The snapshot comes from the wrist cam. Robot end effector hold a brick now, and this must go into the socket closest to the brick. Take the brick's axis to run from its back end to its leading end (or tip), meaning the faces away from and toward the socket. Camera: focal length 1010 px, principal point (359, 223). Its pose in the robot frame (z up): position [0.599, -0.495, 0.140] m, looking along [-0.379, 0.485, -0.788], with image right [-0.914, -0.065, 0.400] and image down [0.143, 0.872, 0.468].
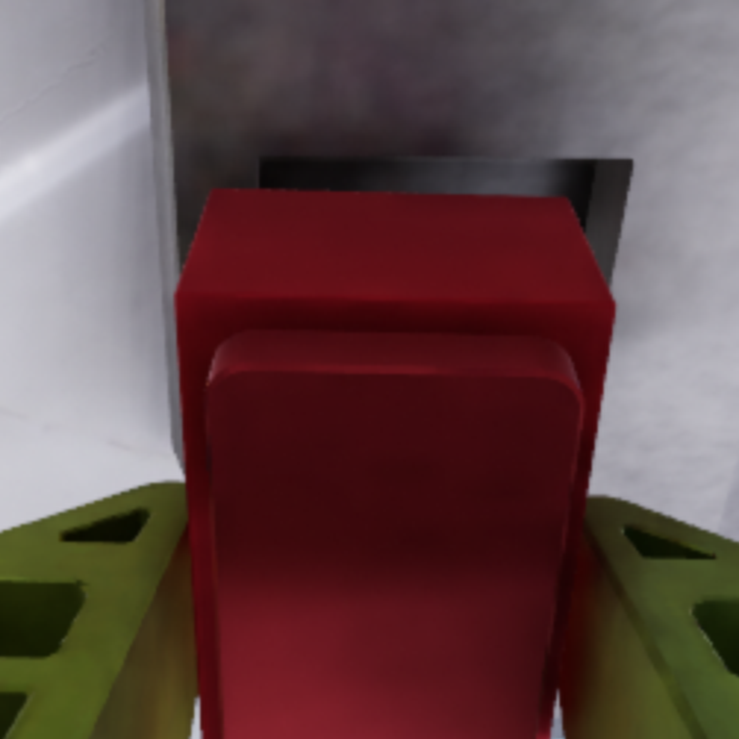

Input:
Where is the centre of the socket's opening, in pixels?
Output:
(423, 435)
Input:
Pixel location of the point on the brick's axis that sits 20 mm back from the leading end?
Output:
(380, 635)
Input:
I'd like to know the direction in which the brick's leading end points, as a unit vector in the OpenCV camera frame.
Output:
[0.00, -0.43, 0.90]
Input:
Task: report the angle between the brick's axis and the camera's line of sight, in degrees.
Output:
39.5°
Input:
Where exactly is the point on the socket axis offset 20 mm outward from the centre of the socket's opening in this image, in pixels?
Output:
(449, 577)
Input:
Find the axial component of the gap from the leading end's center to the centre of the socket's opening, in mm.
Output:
9.1 mm
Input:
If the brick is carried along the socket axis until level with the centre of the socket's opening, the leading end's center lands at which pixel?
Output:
(370, 420)
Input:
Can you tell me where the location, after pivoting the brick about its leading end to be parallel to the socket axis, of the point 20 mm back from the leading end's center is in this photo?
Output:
(398, 646)
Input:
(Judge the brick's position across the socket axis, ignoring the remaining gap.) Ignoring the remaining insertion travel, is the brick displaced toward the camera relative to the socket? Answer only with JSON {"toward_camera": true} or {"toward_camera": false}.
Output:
{"toward_camera": true}
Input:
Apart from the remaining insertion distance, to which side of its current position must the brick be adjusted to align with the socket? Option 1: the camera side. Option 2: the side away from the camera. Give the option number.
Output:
2
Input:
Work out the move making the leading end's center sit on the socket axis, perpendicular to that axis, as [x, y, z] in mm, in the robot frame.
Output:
[-5.7, 2.0, 2.0]
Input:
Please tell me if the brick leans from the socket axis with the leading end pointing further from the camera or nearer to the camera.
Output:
Further
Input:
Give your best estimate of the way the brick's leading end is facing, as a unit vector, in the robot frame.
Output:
[-0.41, 0.07, -0.91]
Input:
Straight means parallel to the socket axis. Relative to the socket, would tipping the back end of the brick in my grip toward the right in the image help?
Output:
Yes
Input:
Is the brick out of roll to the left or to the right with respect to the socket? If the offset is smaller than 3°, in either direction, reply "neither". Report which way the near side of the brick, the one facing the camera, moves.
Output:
neither
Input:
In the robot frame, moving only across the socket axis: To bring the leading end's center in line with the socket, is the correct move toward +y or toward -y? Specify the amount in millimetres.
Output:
+y, 2.0 mm
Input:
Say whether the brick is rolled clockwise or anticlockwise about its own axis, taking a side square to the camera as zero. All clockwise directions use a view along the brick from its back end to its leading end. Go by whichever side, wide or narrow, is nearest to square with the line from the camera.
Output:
Clockwise
